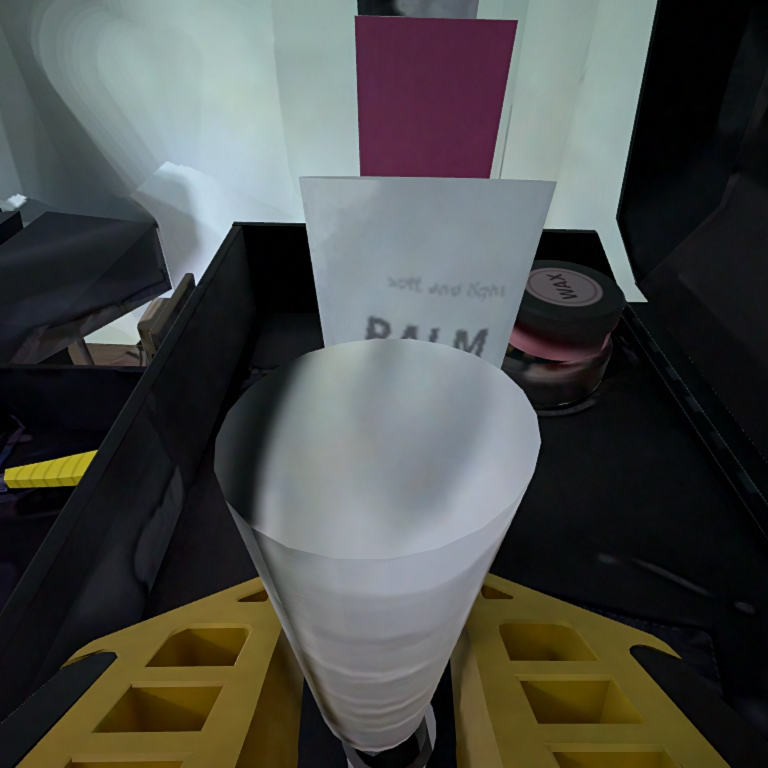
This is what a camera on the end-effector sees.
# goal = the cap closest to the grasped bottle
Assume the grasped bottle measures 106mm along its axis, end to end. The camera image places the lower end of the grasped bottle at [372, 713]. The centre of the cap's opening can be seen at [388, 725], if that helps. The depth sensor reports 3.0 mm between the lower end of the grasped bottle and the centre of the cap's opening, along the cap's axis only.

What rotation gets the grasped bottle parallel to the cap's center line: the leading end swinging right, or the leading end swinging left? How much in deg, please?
0°
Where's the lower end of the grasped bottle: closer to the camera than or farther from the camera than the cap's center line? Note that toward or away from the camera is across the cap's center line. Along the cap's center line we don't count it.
farther
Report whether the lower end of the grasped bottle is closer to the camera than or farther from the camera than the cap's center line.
farther
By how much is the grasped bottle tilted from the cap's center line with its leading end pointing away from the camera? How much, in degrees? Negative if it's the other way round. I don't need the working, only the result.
+4
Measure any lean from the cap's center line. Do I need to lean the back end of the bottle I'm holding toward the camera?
No.
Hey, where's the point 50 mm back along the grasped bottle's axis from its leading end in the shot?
[374, 636]
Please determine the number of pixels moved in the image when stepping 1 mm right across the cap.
4.1
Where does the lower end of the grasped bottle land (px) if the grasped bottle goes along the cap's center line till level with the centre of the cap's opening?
[372, 717]
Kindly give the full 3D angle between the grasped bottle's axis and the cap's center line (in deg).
4°
